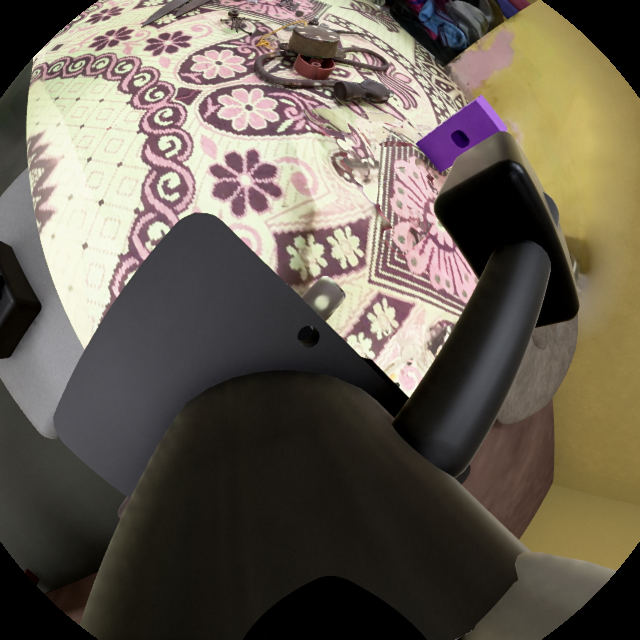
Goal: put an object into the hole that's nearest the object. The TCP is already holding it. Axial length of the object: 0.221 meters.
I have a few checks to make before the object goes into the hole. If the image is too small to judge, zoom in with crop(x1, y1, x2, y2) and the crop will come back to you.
crop(250, 70, 540, 360)
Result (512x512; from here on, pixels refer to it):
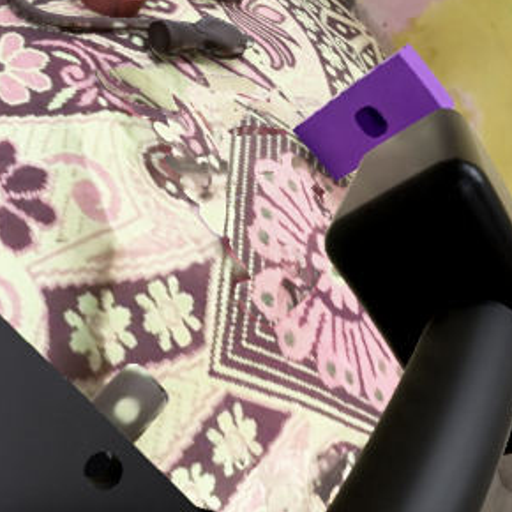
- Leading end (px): [149, 381]
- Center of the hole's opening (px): [371, 122]
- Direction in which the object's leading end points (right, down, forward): [0.66, -0.73, 0.16]
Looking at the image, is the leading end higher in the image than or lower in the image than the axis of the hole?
Lower
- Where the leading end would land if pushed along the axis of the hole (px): [353, 131]
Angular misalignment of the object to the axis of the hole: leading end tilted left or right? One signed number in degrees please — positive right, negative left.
6
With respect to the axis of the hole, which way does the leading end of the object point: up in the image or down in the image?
Up
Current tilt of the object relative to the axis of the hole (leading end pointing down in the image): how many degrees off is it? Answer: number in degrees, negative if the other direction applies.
-7
